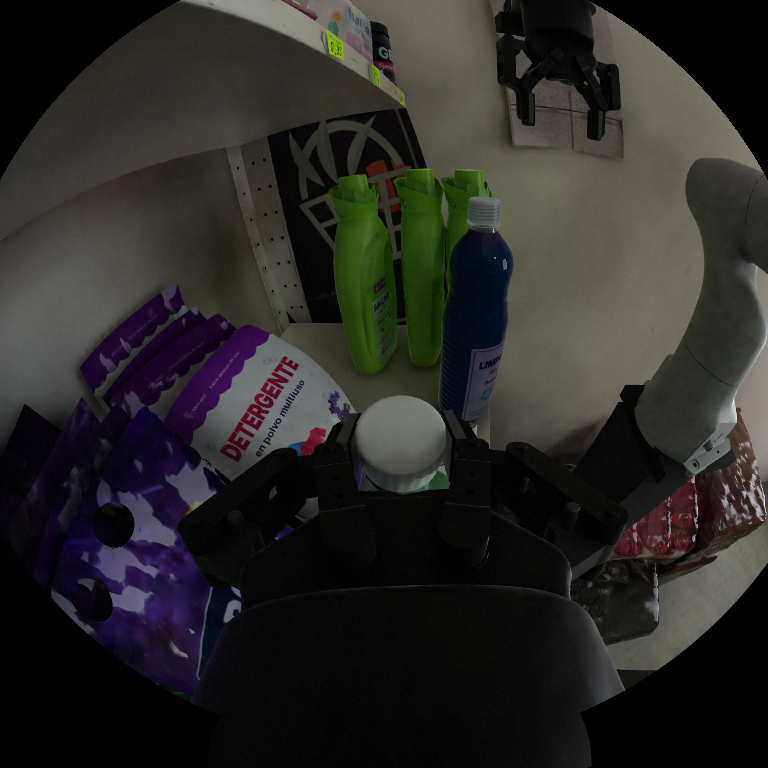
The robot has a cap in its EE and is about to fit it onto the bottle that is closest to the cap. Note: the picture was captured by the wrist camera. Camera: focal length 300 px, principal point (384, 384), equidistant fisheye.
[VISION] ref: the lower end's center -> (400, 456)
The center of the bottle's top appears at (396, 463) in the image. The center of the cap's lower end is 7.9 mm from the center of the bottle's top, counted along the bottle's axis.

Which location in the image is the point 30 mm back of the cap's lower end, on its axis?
(401, 435)
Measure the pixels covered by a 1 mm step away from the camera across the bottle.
1.5
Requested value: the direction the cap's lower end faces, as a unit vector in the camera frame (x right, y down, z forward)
[0.04, 0.54, 0.84]
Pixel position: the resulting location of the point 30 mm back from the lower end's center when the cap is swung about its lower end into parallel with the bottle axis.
(397, 422)
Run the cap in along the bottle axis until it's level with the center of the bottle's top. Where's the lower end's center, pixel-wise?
(401, 463)
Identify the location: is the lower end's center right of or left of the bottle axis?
right
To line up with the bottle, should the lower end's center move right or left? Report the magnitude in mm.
left, 3.0 mm
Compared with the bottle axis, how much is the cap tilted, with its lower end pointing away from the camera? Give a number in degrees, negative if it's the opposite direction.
13
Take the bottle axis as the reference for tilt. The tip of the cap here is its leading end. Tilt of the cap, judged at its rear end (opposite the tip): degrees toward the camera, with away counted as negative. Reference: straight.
13°
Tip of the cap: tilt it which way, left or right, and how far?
2° to the right
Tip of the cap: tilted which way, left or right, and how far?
2° to the left
